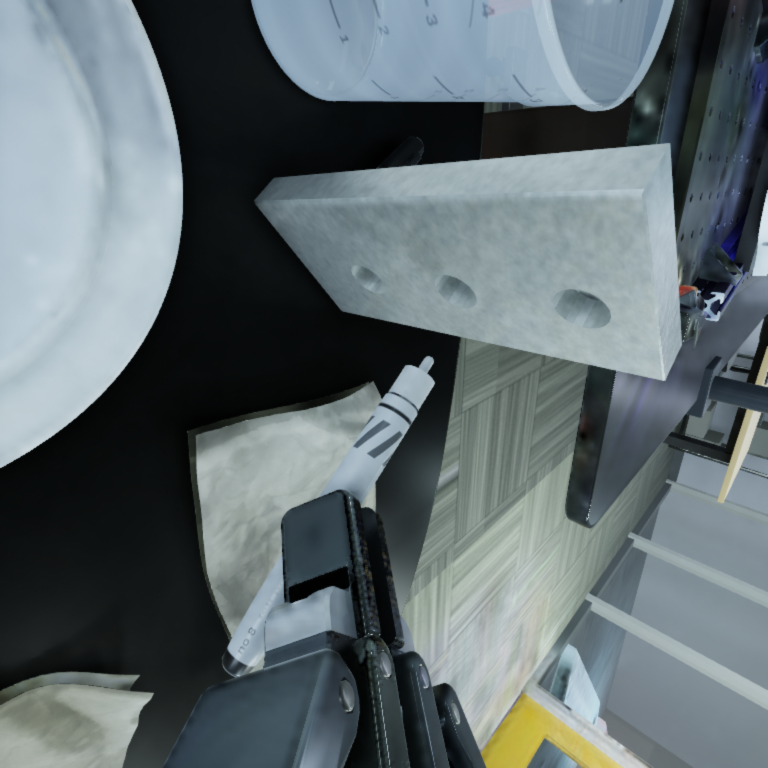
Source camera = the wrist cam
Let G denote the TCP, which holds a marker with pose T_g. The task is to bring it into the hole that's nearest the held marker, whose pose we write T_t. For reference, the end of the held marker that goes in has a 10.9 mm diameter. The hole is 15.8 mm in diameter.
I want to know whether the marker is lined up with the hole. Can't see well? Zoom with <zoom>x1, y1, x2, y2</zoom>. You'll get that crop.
<zoom>300, 220, 560, 480</zoom>
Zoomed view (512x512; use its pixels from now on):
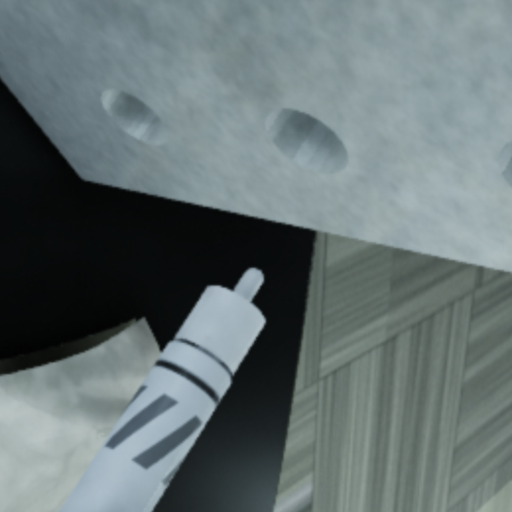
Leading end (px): (258,270)
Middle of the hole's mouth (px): (306,141)
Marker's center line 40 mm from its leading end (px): (126,477)
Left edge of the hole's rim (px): (266,116)
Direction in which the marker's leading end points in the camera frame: [0.53, -0.80, 0.27]
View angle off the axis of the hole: 60.4 degrees
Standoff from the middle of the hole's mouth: 23.3 mm
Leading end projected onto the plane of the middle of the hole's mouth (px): (327,163)
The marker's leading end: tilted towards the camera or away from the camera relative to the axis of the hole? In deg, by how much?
Towards, 0.1 degrees
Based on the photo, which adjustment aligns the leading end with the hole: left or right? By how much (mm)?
Left, 5.1 mm
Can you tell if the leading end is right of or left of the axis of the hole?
Right
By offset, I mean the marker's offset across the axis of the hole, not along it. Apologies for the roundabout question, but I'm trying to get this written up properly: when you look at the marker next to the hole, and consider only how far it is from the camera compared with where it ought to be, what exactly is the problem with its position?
It's too far from the camera
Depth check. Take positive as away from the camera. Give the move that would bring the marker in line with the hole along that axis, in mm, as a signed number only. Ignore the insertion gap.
-2.3
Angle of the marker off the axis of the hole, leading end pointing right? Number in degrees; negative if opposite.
-0.5
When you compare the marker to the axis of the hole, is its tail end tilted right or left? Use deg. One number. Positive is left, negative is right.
-0.5
